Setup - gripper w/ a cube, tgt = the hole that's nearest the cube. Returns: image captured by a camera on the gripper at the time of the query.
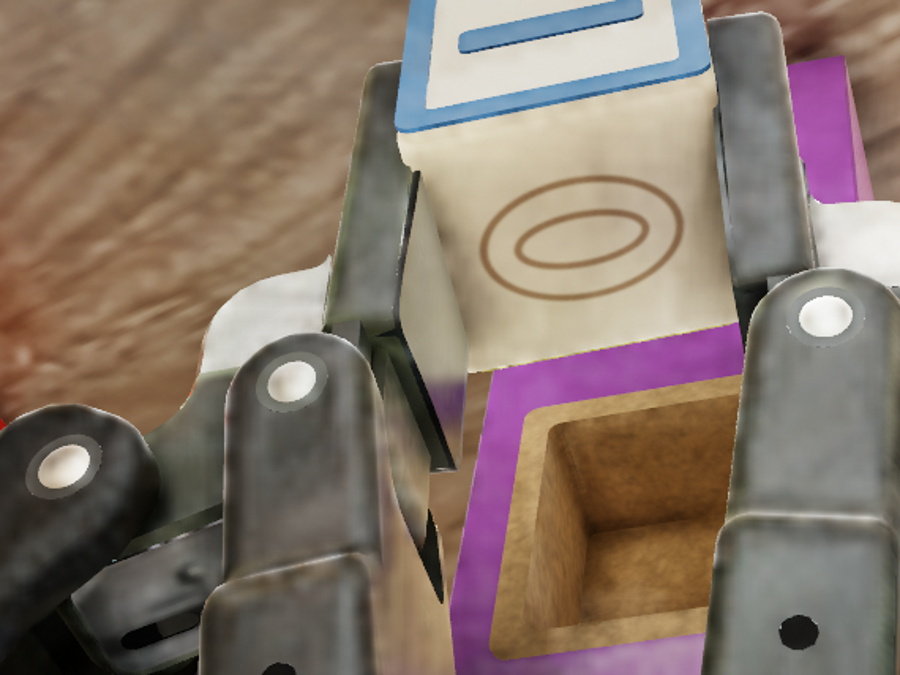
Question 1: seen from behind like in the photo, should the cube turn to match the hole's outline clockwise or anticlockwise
clockwise
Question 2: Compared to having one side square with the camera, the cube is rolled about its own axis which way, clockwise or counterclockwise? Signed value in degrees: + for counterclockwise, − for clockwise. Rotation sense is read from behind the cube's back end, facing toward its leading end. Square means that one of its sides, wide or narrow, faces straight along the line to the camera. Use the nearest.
-6
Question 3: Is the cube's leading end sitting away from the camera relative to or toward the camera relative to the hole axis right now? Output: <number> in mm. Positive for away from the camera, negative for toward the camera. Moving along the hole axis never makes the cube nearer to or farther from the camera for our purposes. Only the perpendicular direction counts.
11.2
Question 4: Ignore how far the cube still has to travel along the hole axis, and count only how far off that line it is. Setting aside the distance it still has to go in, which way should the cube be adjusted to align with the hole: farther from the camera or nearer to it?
Nearer
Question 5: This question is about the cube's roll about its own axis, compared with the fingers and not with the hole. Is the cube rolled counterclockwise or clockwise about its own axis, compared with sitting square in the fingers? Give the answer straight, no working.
Counterclockwise
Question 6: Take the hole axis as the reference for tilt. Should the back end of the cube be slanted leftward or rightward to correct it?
It should be slanted leftward.
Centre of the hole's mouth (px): (671, 500)
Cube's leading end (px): (601, 269)
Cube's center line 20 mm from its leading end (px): (564, 110)
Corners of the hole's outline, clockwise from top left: (549, 419), (807, 383), (817, 597), (520, 631)
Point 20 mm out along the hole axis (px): (627, 360)
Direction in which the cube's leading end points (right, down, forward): [0.20, 0.84, 0.51]
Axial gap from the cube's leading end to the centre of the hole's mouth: 24.0 mm
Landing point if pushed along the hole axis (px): (653, 434)
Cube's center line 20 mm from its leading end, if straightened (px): (553, 113)
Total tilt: 3°
